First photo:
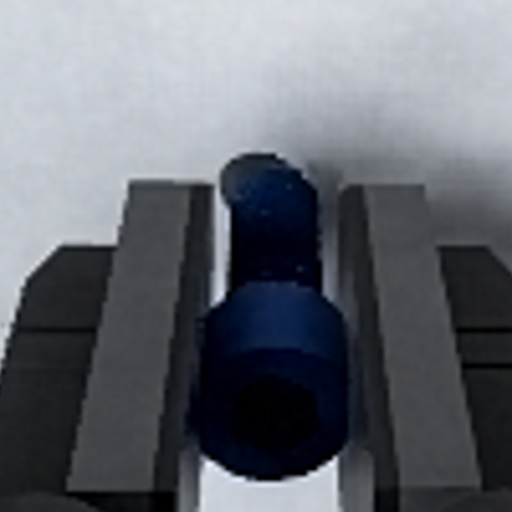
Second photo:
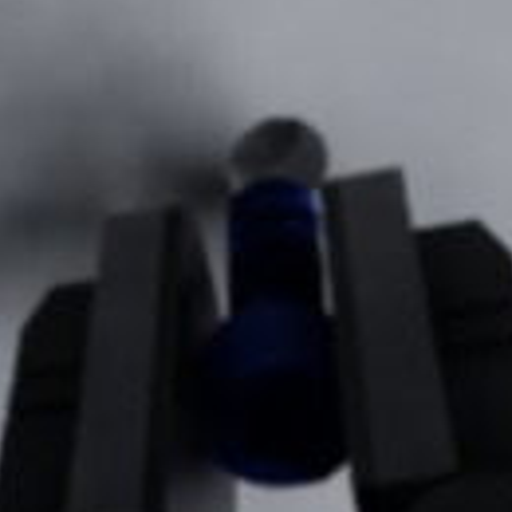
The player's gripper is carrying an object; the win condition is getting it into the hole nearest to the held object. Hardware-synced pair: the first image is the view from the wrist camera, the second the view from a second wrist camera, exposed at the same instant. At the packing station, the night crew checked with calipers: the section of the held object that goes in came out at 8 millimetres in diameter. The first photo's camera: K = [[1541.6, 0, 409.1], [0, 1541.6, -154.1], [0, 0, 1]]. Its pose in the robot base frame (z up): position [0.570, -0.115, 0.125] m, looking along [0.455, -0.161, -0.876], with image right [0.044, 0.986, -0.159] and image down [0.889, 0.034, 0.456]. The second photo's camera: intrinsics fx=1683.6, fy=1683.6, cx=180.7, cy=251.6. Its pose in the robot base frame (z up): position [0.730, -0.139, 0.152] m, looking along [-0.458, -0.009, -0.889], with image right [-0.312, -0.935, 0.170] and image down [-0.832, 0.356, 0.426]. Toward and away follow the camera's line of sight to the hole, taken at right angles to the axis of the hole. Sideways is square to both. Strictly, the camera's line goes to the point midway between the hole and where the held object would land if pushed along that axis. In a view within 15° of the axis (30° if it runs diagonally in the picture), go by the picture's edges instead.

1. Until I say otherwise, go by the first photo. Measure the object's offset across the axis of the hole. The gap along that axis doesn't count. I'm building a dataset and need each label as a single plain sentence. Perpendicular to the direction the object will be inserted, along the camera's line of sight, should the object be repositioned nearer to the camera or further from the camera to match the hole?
It should be repositioned further from the camera.
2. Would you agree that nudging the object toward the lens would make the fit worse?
Yes
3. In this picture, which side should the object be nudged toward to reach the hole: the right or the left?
It should be nudged toward the left.
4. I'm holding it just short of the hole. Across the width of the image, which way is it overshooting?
To the right.
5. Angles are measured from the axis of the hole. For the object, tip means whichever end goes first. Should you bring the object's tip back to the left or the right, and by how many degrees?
The right, 10.4°
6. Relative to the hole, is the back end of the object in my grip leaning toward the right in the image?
Yes
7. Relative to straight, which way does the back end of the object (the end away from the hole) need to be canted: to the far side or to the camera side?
Far side
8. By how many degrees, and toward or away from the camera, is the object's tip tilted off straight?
11.5 degrees, away from the camera.
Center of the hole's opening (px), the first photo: [265, 192]
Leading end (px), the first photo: [275, 203]
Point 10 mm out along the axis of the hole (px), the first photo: [238, 265]
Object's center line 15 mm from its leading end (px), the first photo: [274, 305]
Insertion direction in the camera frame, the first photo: [0.16, -0.46, 0.88]
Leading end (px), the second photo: [272, 214]
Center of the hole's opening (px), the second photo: [278, 165]
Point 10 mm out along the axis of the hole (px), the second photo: [304, 209]
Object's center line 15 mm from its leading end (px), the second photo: [277, 320]
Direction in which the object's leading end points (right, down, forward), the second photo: [0.02, -0.60, 0.80]
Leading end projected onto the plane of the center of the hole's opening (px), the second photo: [262, 195]
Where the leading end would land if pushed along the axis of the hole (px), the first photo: [286, 174]
